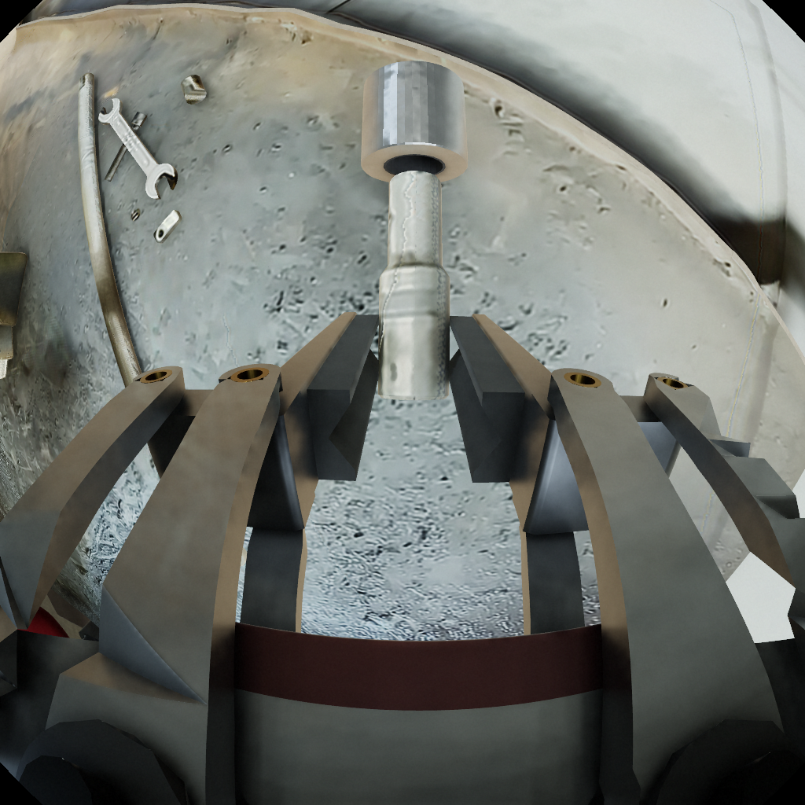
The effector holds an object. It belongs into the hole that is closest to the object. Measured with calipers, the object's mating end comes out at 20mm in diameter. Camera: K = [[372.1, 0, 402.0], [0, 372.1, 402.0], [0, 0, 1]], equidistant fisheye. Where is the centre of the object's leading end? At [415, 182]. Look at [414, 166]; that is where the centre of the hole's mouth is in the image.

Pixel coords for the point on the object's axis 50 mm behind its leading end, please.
[414, 320]
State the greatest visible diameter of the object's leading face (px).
52 px
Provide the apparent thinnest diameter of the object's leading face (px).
23 px
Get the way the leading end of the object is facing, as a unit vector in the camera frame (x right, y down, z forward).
[0.01, -1.00, -0.09]
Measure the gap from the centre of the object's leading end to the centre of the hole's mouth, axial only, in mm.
8.7 mm
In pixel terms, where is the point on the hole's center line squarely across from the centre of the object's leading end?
[414, 187]
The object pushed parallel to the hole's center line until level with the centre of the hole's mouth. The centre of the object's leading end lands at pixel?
[415, 160]
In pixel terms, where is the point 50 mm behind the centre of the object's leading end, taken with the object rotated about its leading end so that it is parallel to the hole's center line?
[415, 321]
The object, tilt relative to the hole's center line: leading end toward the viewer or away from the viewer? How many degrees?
away, 7°
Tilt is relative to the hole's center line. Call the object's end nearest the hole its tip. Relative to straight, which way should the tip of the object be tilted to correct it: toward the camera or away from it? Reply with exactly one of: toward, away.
toward
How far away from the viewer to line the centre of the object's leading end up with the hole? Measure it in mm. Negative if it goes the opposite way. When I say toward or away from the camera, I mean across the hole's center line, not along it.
+5.5
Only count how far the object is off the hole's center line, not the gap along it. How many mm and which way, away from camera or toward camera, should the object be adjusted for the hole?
5.5 mm away from the camera.
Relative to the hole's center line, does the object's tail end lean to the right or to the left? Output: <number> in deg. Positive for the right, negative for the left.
0
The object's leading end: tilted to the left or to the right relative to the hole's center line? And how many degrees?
0°
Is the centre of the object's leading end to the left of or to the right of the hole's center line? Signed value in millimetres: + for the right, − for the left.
+0.3
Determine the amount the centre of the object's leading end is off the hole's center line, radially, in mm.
5.5 mm
